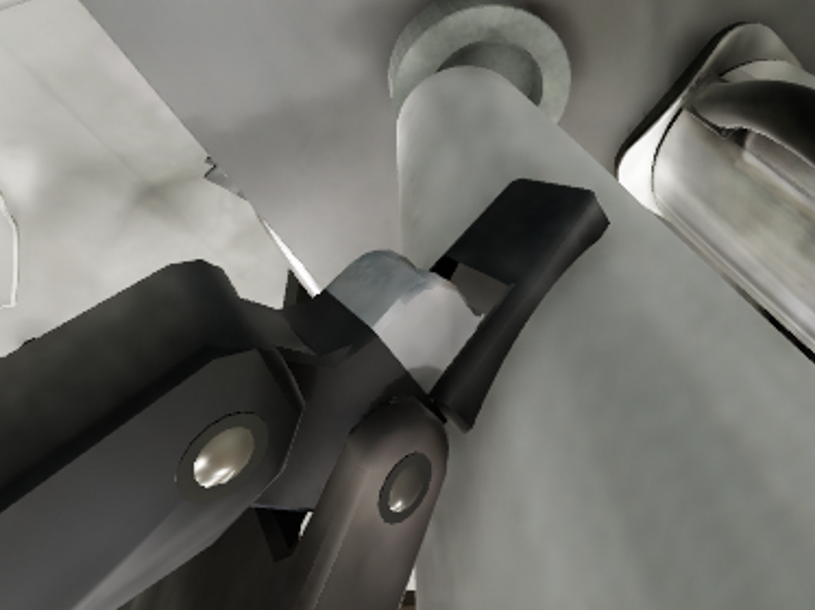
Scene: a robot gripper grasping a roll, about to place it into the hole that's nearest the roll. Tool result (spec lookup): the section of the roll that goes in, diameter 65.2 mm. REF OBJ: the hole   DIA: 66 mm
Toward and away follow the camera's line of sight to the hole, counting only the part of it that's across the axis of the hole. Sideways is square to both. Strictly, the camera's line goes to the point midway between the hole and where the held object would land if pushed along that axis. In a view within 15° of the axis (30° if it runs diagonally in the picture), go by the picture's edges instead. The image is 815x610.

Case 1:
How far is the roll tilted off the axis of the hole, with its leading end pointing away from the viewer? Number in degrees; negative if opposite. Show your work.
Leading end at (464, 129)
50 mm back along its center line: (485, 174)
If it were straight, that would be at (492, 192)
The difference has a component of 18.0 px toward the viewer
At about 1.97 px/mm, that's 18.0 / 1.97 = 9.1 mm
Its back end leans asin(9.1 / 50) = 10° that way, so its leading end points away from the viewer
Answer: 10
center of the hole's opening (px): (488, 95)
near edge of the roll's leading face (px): (433, 73)
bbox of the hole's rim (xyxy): [428, 39, 542, 145]
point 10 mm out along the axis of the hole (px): (493, 103)
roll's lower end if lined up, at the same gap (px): (501, 117)
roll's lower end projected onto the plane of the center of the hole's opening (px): (454, 106)
